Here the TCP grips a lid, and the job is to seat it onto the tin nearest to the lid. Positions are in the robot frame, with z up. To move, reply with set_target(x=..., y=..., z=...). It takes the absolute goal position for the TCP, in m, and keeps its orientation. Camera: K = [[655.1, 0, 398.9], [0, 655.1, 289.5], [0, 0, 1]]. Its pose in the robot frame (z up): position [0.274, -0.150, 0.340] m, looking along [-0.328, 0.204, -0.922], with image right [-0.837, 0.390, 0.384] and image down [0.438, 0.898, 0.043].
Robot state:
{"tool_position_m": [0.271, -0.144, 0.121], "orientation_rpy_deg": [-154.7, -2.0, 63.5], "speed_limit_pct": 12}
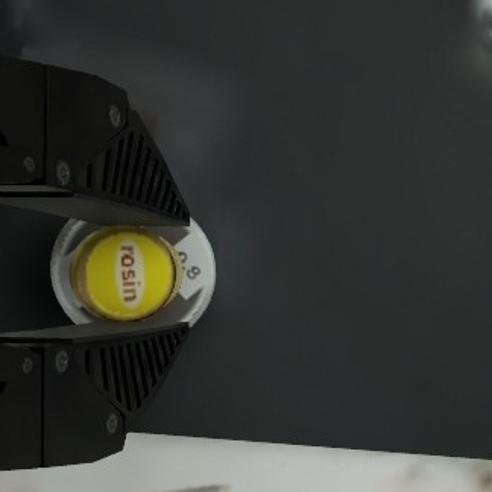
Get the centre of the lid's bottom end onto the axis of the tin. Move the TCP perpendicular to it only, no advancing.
set_target(x=0.265, y=-0.141, z=0.121)
